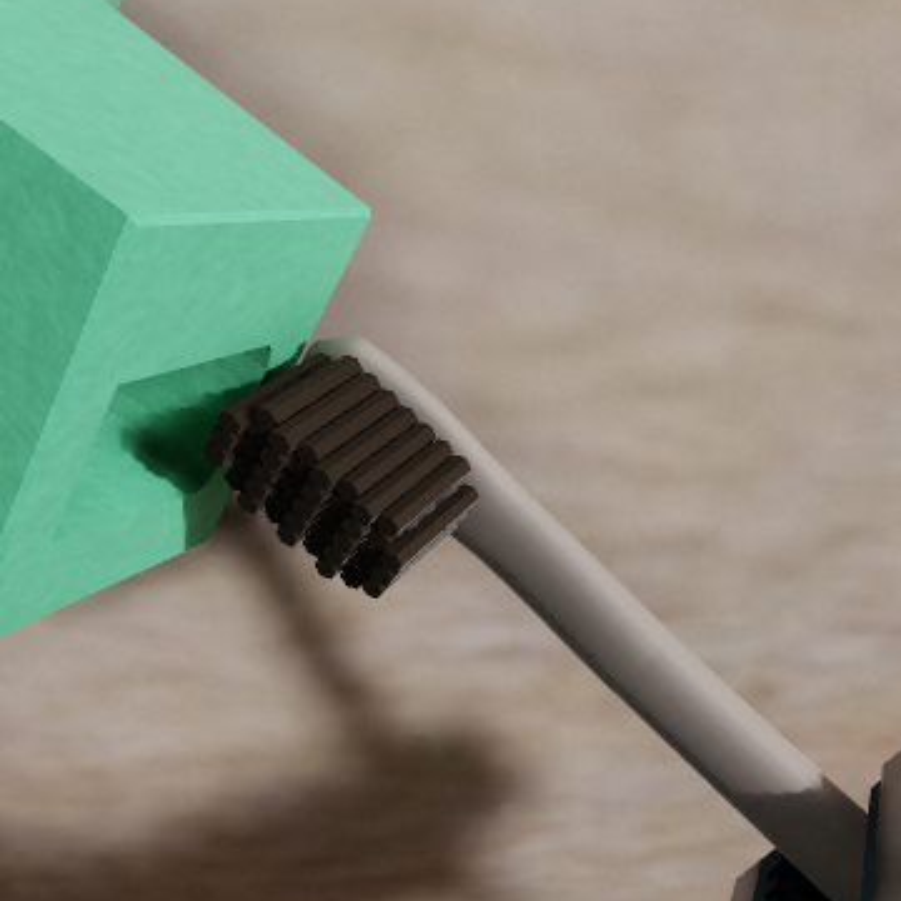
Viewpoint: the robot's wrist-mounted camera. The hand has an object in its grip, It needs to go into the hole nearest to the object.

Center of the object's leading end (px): (263, 381)
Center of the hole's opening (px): (171, 439)
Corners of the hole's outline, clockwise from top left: (119, 378), (280, 342), (210, 486), (47, 549)
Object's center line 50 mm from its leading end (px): (663, 734)
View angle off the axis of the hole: 68°
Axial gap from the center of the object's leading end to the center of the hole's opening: 1 mm
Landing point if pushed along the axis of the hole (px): (252, 373)
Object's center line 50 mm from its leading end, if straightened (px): (697, 703)
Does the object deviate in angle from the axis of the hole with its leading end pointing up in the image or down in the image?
Up
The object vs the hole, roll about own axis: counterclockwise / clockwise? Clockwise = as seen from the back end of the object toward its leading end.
Counterclockwise
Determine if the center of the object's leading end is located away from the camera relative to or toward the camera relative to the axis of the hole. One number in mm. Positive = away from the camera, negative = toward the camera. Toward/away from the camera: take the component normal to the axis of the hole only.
4
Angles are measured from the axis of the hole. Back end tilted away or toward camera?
away
